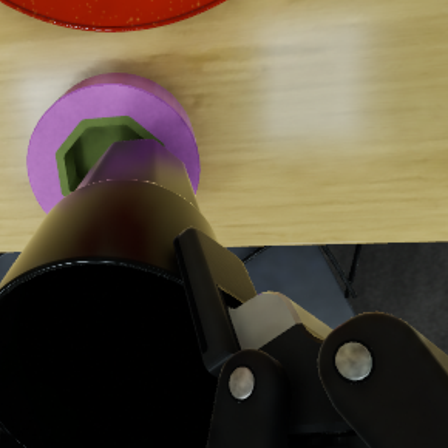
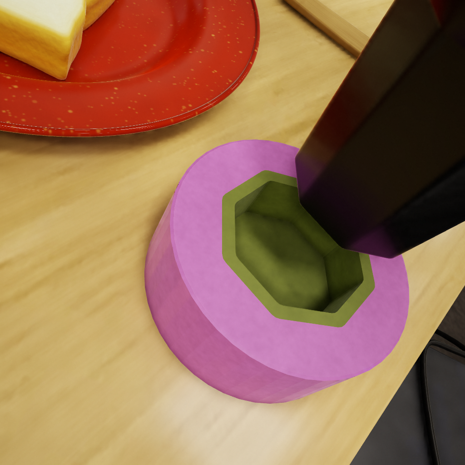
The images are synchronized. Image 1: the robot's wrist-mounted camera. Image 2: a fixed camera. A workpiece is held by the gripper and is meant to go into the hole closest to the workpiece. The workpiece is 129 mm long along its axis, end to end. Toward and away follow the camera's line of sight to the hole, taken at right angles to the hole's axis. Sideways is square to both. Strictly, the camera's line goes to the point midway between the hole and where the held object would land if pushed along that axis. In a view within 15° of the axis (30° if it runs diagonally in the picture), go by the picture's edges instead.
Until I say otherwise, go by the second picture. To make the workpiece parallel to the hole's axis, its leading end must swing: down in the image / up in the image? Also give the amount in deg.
0°
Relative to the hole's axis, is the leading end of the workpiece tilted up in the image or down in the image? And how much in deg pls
0°
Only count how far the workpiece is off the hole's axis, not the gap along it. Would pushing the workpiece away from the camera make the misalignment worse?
Yes
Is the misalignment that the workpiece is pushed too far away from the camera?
Yes
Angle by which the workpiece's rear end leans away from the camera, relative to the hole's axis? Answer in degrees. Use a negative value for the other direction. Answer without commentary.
-1
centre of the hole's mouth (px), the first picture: (111, 170)
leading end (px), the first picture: (138, 183)
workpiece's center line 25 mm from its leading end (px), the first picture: (135, 204)
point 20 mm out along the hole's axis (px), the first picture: (107, 183)
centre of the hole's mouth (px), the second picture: (300, 242)
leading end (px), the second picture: (354, 196)
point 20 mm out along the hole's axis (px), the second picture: (329, 215)
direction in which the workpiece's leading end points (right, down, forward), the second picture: [-0.38, 0.49, 0.79]
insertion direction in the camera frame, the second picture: [-0.38, 0.50, 0.78]
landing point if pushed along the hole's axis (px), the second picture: (324, 224)
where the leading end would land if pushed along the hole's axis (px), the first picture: (140, 169)
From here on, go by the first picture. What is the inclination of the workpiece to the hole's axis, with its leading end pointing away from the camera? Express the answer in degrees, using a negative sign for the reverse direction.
0
